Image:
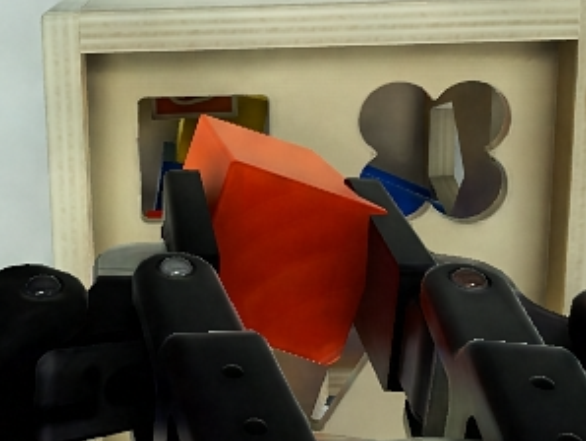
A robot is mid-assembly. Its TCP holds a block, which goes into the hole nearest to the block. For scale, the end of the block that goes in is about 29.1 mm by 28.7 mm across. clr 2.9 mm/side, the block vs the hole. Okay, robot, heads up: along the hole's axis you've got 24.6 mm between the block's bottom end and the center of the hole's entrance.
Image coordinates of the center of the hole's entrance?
(204, 160)
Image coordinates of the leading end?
(238, 188)
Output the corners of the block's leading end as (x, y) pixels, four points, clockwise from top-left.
(200, 112), (315, 149), (276, 263), (162, 227)
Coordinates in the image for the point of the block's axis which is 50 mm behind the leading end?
(274, 247)
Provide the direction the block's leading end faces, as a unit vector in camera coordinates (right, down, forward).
[0.00, -0.08, 1.00]
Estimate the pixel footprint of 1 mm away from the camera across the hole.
3.6
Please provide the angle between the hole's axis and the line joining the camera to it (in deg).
16°
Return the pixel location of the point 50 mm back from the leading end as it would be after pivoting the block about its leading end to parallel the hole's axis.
(257, 273)
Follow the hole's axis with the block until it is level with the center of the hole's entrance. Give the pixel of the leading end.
(232, 160)
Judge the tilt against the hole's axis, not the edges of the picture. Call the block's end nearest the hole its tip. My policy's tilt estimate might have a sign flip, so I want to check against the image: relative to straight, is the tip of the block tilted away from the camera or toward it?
The tip is tilted away from the camera.
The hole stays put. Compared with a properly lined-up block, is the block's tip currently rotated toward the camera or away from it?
The tip is rotated 5° away from the camera.
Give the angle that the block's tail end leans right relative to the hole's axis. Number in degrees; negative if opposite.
4
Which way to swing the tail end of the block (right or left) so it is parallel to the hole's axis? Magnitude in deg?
left, 4°
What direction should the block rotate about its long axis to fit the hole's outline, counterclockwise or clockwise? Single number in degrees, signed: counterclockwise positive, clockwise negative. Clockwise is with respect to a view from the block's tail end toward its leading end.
20
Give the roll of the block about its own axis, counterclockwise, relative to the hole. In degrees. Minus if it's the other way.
-20
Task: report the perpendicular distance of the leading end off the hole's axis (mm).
7 mm
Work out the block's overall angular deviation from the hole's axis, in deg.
6°
